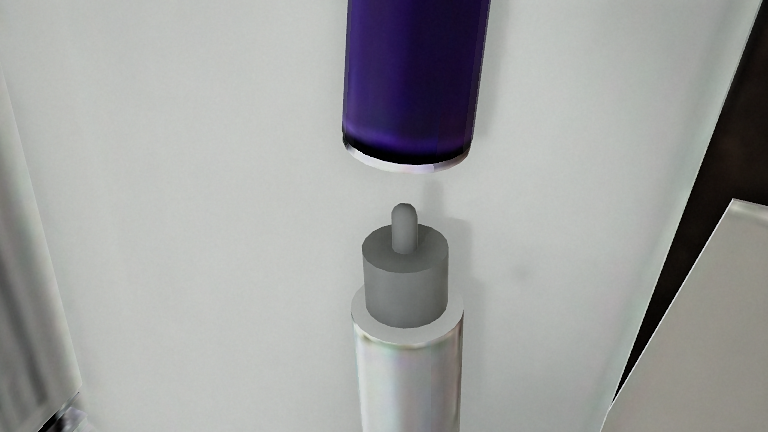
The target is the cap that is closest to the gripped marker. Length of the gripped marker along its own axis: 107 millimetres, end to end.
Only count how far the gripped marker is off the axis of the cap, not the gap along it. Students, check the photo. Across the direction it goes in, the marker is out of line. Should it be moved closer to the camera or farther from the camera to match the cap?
Farther

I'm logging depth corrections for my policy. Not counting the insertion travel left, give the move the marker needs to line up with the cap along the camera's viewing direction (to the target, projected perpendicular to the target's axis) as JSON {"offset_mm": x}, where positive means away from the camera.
{"offset_mm": 1.8}

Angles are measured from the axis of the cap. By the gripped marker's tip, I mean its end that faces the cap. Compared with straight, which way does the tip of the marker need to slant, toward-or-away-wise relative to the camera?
Toward the camera

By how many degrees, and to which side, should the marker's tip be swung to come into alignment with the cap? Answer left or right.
5.8 degrees, right
